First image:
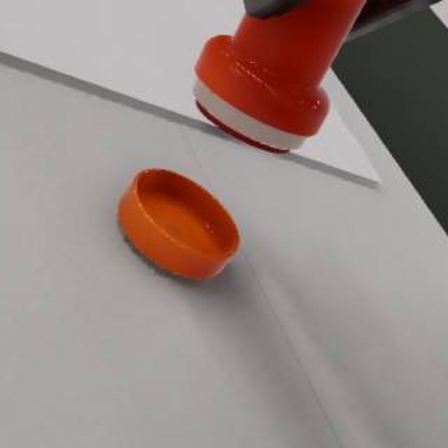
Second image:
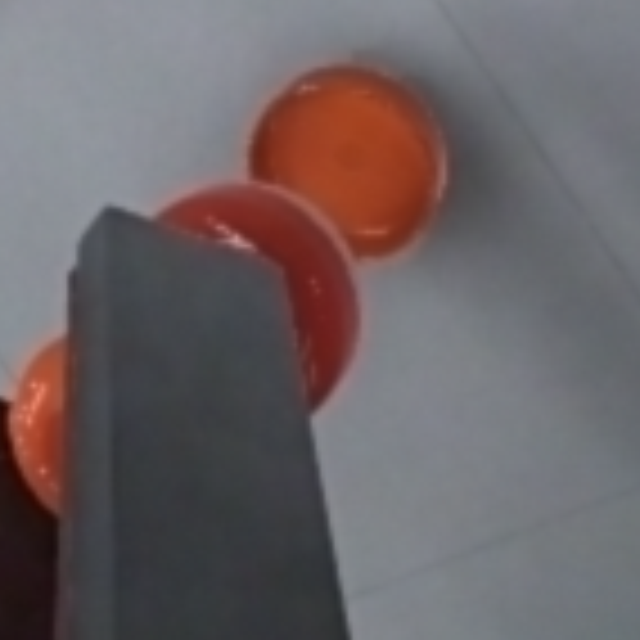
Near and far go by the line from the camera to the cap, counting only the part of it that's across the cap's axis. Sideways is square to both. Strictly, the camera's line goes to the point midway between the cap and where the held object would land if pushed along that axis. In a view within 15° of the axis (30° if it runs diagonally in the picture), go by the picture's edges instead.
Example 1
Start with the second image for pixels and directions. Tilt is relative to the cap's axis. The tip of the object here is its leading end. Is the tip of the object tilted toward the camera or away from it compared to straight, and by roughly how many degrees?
Away from the camera, 2°

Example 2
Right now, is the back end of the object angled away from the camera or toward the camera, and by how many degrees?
Toward the camera, 2 degrees

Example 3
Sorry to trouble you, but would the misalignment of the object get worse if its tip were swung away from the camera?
Yes

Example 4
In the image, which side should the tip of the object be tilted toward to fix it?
Left

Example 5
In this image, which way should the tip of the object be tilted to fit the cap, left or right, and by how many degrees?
Left, 10 degrees

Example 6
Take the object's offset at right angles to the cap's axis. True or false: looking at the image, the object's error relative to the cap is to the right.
False

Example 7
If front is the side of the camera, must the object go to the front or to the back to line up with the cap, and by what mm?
To the front, 1.6 mm.

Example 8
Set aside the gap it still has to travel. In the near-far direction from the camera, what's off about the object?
It's too far from the camera.

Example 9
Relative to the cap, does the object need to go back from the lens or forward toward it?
Forward toward the lens, 1.6 mm.
